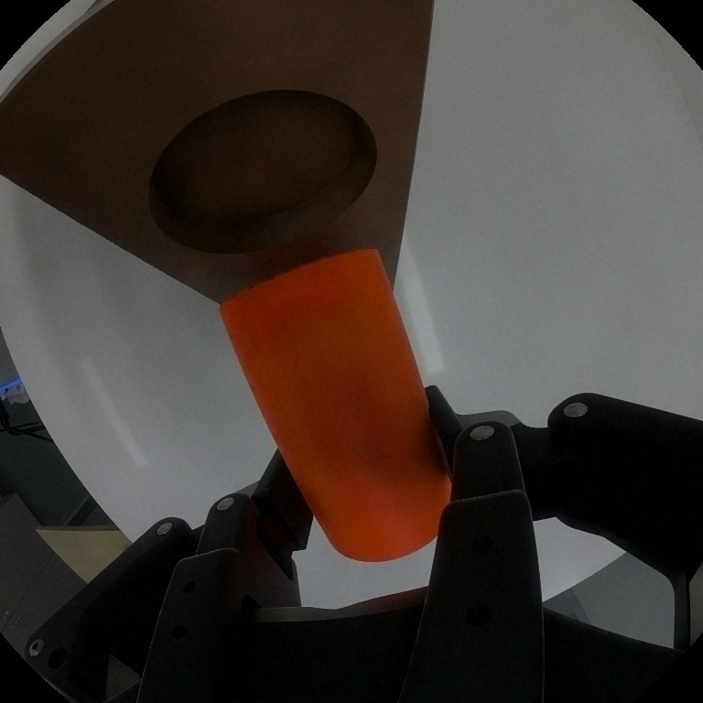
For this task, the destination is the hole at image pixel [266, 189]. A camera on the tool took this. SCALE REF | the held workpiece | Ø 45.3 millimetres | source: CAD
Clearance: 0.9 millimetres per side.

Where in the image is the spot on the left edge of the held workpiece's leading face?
(221, 309)

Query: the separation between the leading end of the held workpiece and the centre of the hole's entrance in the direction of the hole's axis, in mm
9.0 mm

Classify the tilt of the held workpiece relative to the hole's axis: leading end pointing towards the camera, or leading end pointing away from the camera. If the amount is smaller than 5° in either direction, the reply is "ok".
towards

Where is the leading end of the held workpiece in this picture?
(297, 278)

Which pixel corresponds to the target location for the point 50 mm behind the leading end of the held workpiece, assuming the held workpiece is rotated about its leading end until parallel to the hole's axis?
(359, 459)

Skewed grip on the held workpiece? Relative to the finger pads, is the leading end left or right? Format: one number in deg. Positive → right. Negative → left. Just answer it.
1

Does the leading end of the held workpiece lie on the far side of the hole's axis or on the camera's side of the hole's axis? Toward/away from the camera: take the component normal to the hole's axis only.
far side

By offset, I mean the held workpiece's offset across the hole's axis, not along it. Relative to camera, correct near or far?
Near

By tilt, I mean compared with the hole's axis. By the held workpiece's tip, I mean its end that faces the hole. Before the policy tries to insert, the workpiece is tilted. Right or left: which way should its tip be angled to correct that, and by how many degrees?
Right, 2 degrees

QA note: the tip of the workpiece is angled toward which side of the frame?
Left

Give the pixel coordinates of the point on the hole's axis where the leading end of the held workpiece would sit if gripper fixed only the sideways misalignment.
(276, 223)

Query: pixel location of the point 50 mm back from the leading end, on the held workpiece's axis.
(359, 440)

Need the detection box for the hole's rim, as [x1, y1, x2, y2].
[148, 90, 377, 254]

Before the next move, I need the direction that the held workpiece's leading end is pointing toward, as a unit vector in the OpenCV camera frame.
[-0.34, -0.92, -0.18]

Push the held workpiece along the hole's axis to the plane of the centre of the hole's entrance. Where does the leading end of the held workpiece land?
(288, 251)
